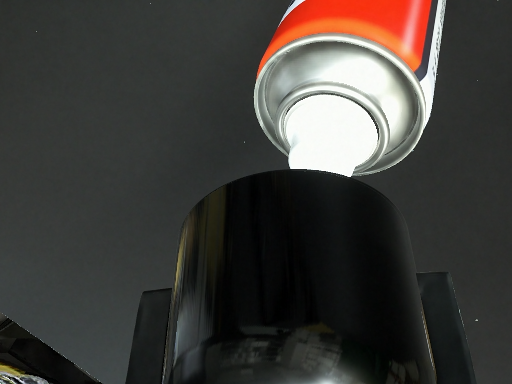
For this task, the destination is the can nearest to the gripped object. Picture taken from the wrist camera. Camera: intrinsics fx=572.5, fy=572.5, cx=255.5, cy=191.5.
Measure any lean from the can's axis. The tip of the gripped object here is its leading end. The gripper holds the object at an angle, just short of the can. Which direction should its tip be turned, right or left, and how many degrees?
Right, 16 degrees
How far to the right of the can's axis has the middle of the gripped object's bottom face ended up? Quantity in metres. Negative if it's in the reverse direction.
0.000
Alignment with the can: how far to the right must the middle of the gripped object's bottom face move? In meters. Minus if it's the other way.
0.000
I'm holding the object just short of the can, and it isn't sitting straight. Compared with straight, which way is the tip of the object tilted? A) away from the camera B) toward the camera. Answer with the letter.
A
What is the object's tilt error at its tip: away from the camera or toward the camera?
The tip is off by 4° away from the camera.
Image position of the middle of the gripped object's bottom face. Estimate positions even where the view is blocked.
(292, 251)
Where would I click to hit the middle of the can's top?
(319, 167)
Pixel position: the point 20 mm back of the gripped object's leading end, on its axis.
(295, 327)
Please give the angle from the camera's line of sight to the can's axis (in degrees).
45
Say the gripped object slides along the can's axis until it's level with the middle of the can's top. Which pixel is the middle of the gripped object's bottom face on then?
(318, 167)
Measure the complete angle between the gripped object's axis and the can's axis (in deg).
16
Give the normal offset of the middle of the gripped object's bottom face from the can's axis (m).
0.000
